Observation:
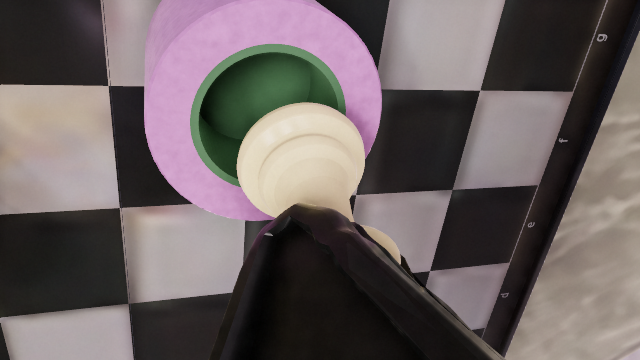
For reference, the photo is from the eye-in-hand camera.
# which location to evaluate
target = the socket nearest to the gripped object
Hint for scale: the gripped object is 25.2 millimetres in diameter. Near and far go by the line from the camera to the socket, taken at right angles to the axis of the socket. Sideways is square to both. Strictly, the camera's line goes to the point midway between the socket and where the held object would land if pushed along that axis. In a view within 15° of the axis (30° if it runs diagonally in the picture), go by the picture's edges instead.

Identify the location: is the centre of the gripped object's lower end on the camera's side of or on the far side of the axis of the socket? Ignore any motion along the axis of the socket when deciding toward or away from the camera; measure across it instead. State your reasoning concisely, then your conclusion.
Leading end at [299, 158], socket at [271, 122]
Gap along the axis ≈ 1.7 mm
Pushed straight in, it lands at [297, 154]
Its miss has a component of 40.5 px away from the camera
Scale that way ≈ 4.51 px/mm
Offset = 40.5 / 4.51 = 9.0 mm
Final answer: far side
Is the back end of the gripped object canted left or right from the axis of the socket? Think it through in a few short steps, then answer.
Leading end at [299, 158]
10 mm back along its center line: [310, 186]
If it were straight, that would be at [313, 183]
The difference has a component of 3.8 px left
At about 5.49 px/mm, that's 3.8 / 5.49 = 0.7 mm
Its back end leans asin(0.7 / 10) = 4° that way, so its leading end points right
Final answer: left
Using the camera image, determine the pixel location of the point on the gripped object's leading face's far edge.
[322, 201]
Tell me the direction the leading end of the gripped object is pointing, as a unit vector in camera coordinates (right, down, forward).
[-0.23, -0.55, 0.80]
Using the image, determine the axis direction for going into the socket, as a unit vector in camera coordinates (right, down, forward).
[-0.28, -0.49, 0.82]
